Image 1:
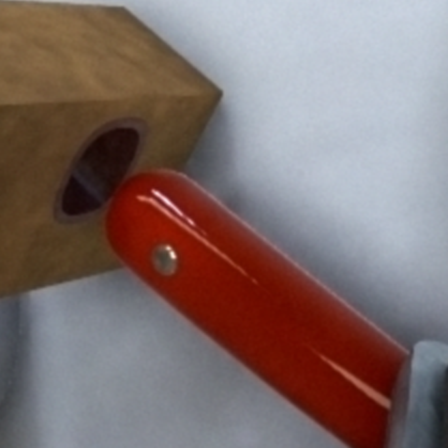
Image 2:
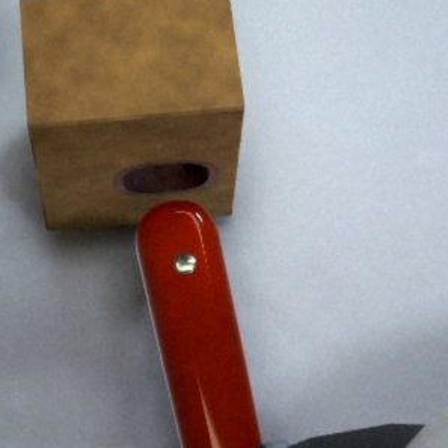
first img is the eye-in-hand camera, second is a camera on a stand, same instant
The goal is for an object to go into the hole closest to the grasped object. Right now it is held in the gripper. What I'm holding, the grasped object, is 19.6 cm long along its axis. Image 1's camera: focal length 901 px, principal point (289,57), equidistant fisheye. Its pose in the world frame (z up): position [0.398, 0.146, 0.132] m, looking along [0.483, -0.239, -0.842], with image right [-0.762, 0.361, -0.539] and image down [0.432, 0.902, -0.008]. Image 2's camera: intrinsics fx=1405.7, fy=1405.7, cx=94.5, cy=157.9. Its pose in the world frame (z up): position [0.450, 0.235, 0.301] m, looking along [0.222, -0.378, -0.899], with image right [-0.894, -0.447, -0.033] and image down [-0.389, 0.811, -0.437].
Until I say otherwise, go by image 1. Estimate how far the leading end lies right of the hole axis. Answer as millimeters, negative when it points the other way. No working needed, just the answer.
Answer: 0.2
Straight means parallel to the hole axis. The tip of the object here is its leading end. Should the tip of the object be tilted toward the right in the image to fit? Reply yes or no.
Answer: yes
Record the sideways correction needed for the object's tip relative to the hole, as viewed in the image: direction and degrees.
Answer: Right, 4°
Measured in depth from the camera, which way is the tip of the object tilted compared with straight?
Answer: Away from the camera
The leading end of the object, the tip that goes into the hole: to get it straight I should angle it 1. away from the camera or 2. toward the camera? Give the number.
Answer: 2
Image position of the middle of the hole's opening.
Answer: (100,172)
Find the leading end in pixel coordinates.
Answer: (123,194)
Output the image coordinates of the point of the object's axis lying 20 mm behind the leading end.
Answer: (207,264)
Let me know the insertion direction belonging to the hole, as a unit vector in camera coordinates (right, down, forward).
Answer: [-0.70, -0.55, 0.45]
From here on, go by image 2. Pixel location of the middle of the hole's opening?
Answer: (165,178)
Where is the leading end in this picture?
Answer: (169,204)
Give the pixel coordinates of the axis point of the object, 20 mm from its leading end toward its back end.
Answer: (187,289)
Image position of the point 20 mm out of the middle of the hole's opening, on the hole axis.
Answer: (175,264)
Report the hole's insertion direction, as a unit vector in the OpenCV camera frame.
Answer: [-0.08, -0.90, 0.44]
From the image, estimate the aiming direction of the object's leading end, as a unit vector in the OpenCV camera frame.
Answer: [-0.17, -0.88, 0.45]
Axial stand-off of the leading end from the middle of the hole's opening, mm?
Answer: 6.1 mm
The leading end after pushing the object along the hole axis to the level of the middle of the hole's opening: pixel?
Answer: (166,178)
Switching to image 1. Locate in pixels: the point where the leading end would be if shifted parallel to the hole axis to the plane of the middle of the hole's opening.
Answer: (101,171)
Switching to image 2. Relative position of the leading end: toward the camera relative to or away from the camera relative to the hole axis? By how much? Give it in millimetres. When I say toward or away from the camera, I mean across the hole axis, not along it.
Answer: away, 0.1 mm
